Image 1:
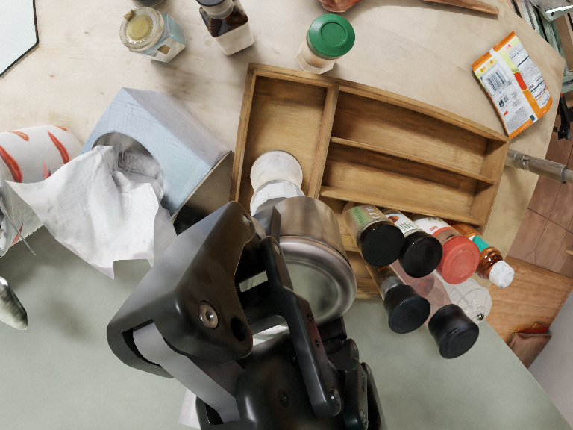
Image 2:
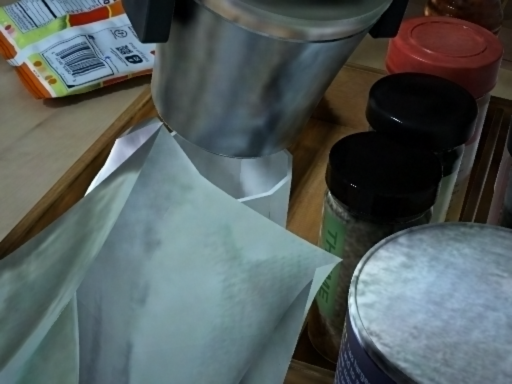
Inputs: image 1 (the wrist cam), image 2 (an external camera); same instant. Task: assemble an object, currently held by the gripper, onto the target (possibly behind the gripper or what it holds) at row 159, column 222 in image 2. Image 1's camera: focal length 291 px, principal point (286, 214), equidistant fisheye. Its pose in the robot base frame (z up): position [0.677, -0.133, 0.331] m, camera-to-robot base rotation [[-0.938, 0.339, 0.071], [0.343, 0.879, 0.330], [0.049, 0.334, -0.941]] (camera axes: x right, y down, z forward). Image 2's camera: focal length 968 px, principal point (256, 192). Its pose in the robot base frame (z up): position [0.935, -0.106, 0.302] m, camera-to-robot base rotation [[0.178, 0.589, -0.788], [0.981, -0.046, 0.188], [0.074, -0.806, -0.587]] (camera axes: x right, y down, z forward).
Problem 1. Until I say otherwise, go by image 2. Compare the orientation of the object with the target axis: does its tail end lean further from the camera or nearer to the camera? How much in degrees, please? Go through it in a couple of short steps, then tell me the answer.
If it were straight, the object would be seen about 59° from end-on
It's seen about 48° from end-on
Its tail end leans 59 - 48 = 11° nearer to the camera, so its leading end points further from the camera
Final answer: 11 deg nearer
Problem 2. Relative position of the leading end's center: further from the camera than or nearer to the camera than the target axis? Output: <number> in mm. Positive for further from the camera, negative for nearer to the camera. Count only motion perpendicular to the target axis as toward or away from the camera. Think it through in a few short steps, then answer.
Image 2: leading end at (228, 100), target at (222, 159)
Image 1: leading end at (302, 227), target at (280, 223)
Let g be the gap along the axis, d the offset away from image 2's camera, and s the offset to the right in image 2
s ≈ 0.6 mm
In image 2 it looks 18.1 mm out along the axis: 0.83 g + 0.56 d = 18.1
In image 1 it looks 15.1 mm across the axis (right is positive): 1.0 d + 0.1 s = 15.1
Solving: g = 11.7 mm, d = 15.0 mm
Final answer: 15.0
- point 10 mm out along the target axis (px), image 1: (280, 229)
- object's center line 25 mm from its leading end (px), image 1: (299, 250)
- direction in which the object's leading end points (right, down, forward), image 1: [0.12, -0.53, 0.84]
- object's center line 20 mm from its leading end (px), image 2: (245, 52)
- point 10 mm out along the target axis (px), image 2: (224, 131)
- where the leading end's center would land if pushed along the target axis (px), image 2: (226, 132)
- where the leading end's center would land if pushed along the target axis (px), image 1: (301, 221)
